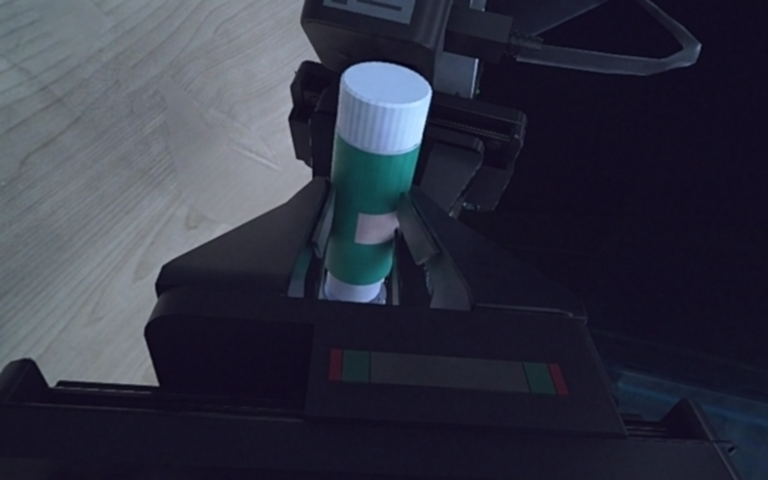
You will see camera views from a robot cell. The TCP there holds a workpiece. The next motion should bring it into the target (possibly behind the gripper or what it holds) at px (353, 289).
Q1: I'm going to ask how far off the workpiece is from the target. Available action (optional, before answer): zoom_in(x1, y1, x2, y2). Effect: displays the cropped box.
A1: zoom_in(220, 90, 450, 320)
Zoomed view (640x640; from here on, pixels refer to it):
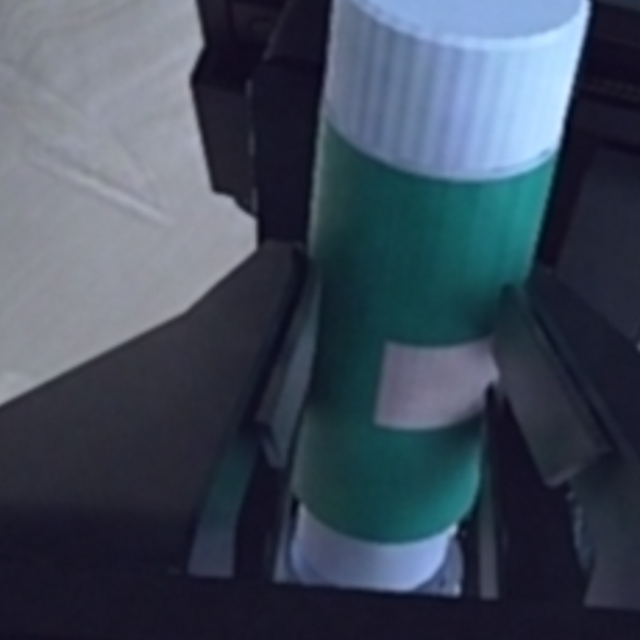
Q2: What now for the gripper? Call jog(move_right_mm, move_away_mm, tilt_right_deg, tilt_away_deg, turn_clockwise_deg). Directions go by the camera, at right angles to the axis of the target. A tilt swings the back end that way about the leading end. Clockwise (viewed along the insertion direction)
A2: jog(0.2, -1.8, 0, 0, 0)
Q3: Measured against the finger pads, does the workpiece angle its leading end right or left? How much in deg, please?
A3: left, 1 deg
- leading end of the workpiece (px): [373, 535]
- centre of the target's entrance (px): [371, 554]
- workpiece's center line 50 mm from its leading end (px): [422, 236]
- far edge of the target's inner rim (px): [381, 495]
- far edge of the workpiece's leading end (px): [382, 481]
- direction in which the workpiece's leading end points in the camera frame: [-0.15, 0.71, 0.69]
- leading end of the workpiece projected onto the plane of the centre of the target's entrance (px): [371, 543]
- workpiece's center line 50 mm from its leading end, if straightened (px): [424, 235]
